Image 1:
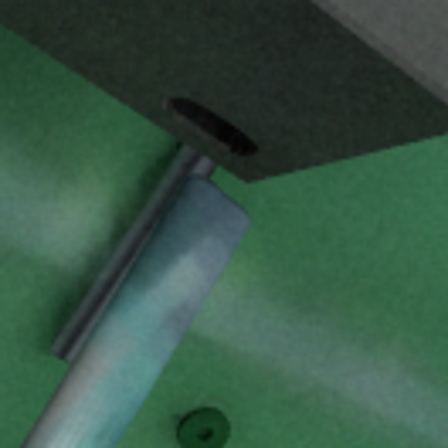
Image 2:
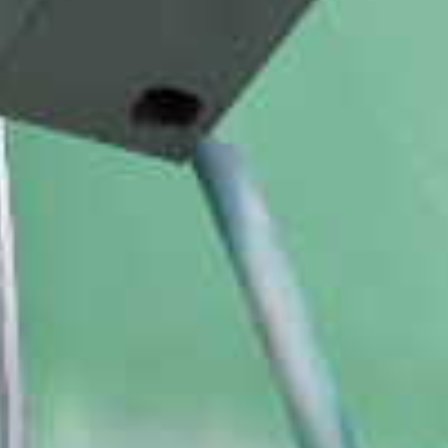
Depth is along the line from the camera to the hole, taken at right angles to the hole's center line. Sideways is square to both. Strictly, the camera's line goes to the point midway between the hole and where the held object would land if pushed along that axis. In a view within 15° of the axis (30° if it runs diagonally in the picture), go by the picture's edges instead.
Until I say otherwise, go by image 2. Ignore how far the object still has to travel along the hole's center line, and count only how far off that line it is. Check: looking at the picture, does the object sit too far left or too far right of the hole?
Too far right
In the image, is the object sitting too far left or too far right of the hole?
Right
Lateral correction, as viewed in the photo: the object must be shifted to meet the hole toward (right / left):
Left
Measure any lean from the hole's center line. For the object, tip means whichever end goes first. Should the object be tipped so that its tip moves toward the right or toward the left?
Its tip should move toward the left.
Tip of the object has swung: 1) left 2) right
2
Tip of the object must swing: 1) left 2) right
1
